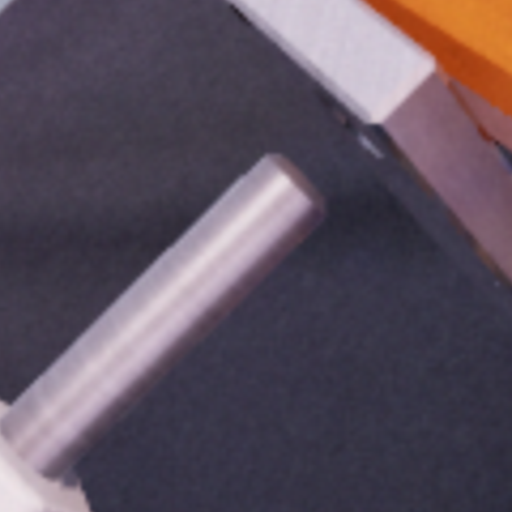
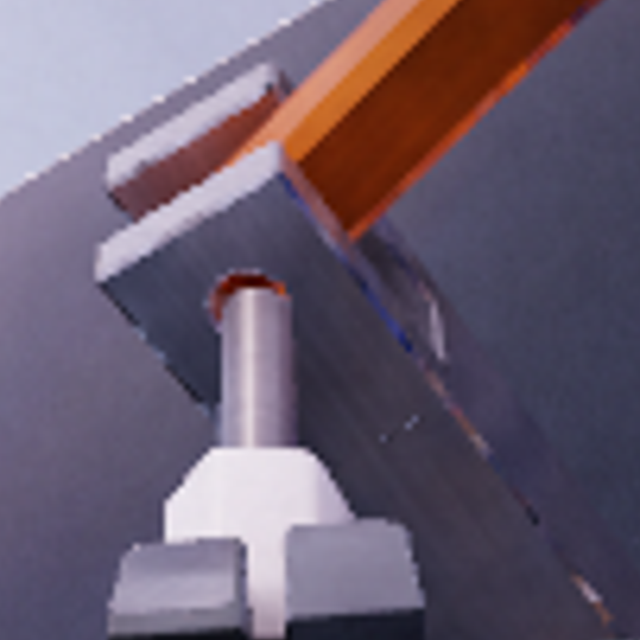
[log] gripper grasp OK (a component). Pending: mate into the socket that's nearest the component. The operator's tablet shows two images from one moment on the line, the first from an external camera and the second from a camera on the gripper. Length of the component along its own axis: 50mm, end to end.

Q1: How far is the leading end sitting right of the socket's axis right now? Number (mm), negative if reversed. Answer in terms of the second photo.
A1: 0.9
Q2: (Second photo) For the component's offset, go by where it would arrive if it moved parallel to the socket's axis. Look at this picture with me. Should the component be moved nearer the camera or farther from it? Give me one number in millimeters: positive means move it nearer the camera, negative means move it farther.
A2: -2.5 mm
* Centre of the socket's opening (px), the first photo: [348, 121]
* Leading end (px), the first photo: [304, 177]
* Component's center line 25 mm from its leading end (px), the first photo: [56, 422]
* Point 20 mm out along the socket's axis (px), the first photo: [153, 315]
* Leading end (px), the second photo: [256, 311]
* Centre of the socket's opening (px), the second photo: [247, 304]
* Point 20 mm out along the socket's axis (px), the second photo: [247, 437]
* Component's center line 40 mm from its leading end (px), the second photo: [258, 615]
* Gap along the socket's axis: 5.1 mm
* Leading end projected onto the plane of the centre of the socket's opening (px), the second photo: [256, 280]
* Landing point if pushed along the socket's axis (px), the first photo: [356, 126]
